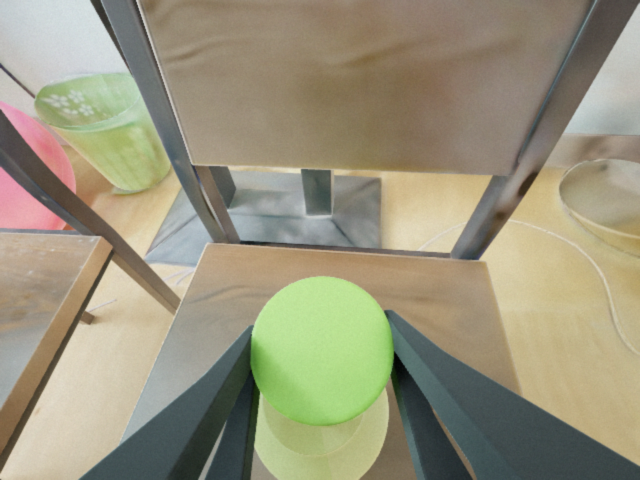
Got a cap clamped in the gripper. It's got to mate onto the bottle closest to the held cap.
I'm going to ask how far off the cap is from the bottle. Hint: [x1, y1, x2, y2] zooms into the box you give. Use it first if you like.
[160, 150, 490, 480]
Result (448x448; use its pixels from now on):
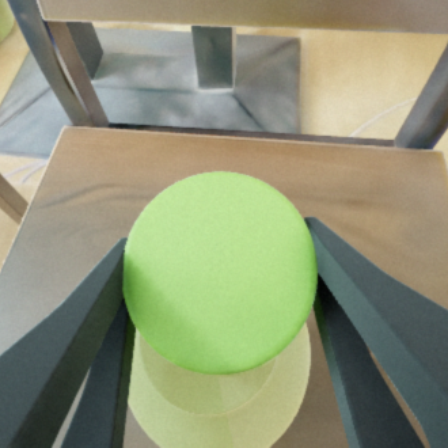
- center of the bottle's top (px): [208, 326]
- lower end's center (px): [222, 278]
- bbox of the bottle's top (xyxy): [136, 254, 280, 416]
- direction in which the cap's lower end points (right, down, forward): [0.06, 0.55, 0.83]

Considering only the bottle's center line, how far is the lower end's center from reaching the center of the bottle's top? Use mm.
Can't tell exactly from nearly end-on: roughly 3 to 17 mm. A look from the side would help.
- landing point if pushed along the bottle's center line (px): [223, 284]

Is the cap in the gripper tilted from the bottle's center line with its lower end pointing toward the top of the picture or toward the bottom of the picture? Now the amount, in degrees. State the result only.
up, 2°

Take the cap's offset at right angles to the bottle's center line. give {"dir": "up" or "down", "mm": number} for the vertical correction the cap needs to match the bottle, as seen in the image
{"dir": "down", "mm": 11.4}

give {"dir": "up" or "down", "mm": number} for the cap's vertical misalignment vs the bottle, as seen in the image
{"dir": "up", "mm": 11.4}

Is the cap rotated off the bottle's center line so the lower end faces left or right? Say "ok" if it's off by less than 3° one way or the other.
ok

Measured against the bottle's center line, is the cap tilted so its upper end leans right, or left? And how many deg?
left, 1°
